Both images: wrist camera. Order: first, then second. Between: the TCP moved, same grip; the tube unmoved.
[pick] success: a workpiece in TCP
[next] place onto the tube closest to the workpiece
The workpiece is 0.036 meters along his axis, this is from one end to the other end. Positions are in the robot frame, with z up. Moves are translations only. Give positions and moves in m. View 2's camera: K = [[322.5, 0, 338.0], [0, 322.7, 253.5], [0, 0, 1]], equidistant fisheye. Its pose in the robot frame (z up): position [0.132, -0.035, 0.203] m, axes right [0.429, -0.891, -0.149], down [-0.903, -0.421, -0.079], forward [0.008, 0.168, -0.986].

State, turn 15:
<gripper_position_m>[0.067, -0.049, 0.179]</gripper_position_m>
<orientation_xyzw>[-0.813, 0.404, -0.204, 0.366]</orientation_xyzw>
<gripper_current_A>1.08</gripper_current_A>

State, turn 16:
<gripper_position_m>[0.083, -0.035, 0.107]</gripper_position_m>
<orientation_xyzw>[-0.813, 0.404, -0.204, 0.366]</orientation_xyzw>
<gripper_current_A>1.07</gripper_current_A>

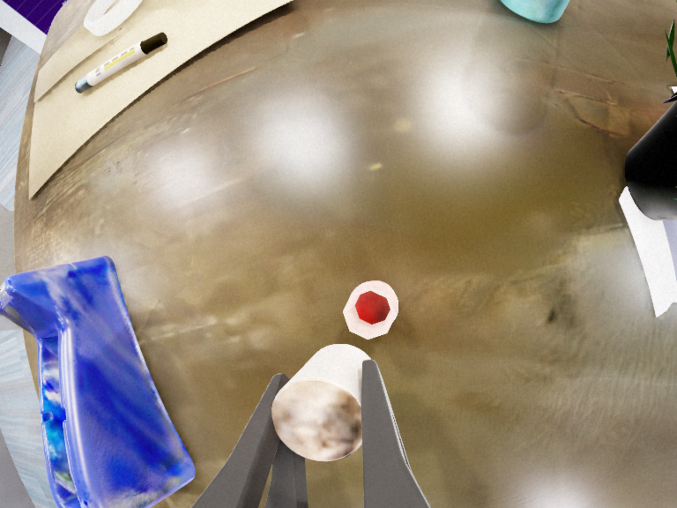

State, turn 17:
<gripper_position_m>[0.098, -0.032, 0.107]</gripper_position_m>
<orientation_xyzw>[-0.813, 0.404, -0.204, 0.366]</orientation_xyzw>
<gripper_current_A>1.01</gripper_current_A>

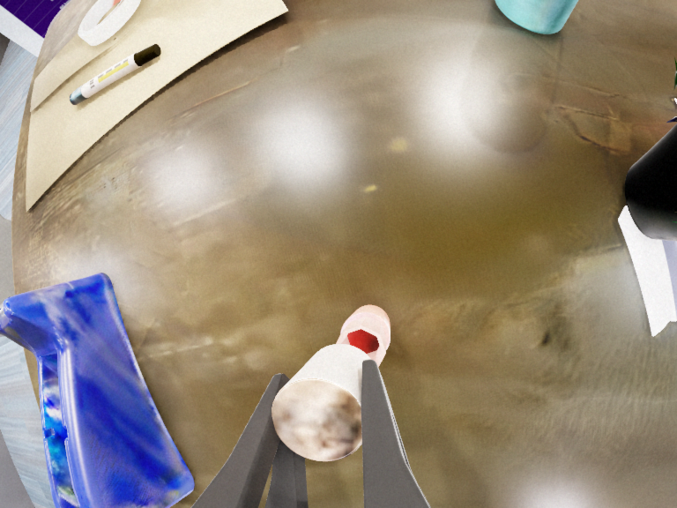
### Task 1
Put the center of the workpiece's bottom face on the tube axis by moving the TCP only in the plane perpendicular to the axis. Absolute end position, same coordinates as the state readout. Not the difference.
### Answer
[0.107, -0.034, 0.107]
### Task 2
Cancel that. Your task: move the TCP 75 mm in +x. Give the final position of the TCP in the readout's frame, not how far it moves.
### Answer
[0.173, -0.032, 0.107]
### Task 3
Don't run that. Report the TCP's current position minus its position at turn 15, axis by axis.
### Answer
[0.031, 0.017, -0.072]
